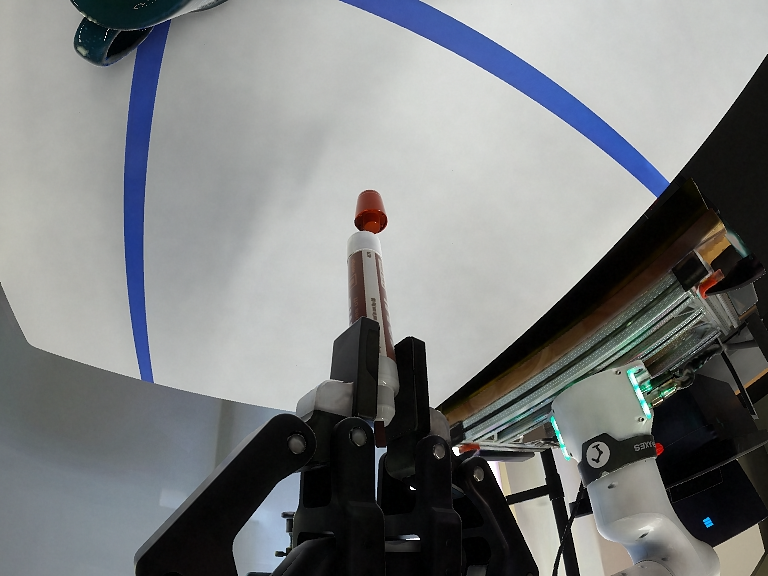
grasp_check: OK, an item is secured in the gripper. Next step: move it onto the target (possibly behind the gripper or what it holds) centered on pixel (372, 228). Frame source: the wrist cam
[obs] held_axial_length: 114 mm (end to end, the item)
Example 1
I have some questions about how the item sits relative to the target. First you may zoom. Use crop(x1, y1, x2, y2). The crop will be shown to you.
crop(330, 210, 430, 310)
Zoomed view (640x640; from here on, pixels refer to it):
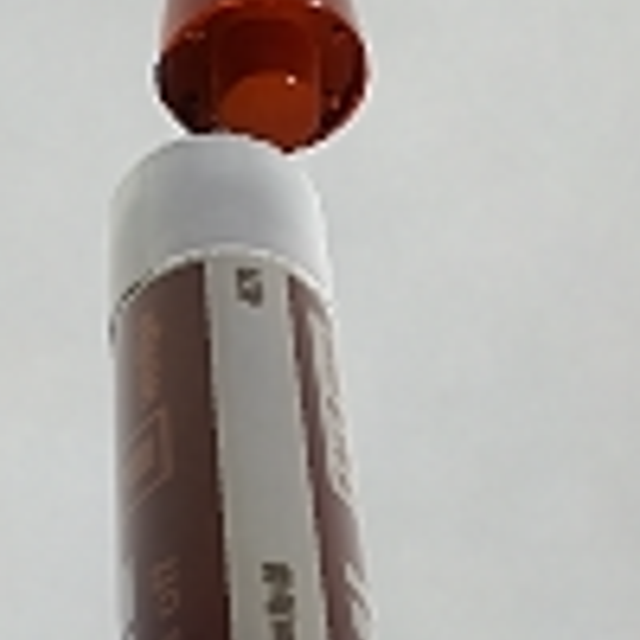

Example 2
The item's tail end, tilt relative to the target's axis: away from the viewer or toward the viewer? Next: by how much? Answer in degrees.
toward, 6.3 deg

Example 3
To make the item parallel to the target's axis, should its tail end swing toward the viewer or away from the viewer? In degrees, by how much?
away, 6.3 deg

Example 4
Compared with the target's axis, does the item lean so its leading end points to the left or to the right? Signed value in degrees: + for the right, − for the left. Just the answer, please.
-0.7

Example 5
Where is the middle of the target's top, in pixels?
[269, 116]

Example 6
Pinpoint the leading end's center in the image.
[213, 222]

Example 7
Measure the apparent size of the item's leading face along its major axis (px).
215 px

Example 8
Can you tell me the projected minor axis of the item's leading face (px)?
176 px

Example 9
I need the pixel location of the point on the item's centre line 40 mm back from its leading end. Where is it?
[239, 546]

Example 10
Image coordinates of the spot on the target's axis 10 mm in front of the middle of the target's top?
[275, 190]

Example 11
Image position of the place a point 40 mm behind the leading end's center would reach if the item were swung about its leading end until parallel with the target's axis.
[236, 591]

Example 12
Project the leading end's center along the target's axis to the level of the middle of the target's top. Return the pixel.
[208, 124]

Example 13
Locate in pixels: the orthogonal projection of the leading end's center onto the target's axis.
[277, 213]
